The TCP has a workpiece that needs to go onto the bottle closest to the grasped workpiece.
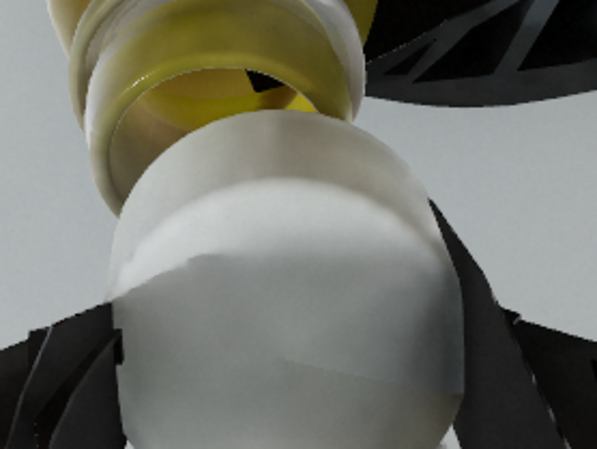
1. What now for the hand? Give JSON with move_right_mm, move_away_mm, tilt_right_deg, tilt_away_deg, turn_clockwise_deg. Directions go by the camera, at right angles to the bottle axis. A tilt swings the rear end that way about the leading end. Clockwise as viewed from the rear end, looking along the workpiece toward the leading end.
{"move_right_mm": -4.2, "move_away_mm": -4.4, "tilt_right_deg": 1, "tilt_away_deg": 16, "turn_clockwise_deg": 0}
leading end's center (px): (278, 265)
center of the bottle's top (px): (227, 169)
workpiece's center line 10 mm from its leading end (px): (283, 319)
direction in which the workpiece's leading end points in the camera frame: [-0.01, -0.21, 0.98]
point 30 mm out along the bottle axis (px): (239, 413)
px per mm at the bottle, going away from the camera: 8.0

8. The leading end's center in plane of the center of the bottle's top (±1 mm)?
no
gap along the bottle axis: 9.2 mm
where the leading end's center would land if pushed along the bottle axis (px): (272, 201)
